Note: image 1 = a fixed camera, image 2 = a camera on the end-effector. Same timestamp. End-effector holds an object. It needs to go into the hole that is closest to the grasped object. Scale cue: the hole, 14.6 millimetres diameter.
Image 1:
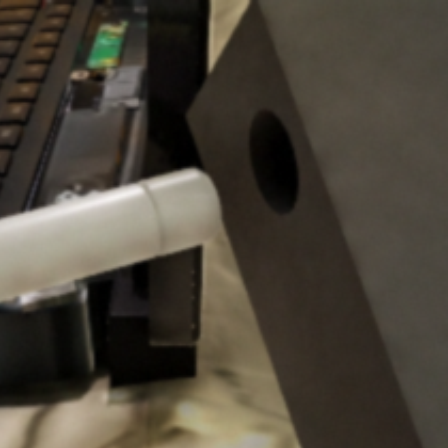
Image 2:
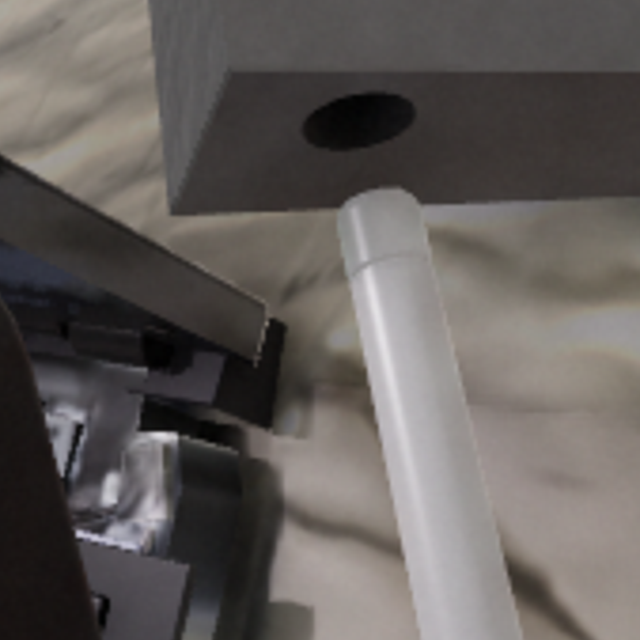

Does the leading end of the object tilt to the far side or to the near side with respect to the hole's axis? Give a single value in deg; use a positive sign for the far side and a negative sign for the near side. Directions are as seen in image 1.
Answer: 0

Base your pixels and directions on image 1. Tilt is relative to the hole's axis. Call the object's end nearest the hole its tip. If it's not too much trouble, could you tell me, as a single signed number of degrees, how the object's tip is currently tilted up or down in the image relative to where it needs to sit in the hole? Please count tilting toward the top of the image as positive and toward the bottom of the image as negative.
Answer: +2°

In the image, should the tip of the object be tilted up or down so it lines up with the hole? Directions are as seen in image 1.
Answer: down

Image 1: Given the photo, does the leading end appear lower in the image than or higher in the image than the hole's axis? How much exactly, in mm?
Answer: 3.2 mm lower

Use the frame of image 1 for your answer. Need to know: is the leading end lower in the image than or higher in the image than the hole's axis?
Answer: Lower

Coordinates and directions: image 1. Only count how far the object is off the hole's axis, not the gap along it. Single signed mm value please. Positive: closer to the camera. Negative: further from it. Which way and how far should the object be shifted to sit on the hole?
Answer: 3.9

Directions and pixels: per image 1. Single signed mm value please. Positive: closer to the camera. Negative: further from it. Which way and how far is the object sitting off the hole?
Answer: -3.9
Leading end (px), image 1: [210, 201]
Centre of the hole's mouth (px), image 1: [272, 162]
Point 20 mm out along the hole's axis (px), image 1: [137, 194]
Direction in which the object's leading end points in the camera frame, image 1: [0.92, -0.28, 0.28]
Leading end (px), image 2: [375, 201]
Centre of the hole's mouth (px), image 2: [359, 122]
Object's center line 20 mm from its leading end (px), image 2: [409, 356]
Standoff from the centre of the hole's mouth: 8.8 mm
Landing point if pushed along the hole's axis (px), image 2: [363, 139]
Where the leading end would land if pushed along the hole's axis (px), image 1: [267, 188]
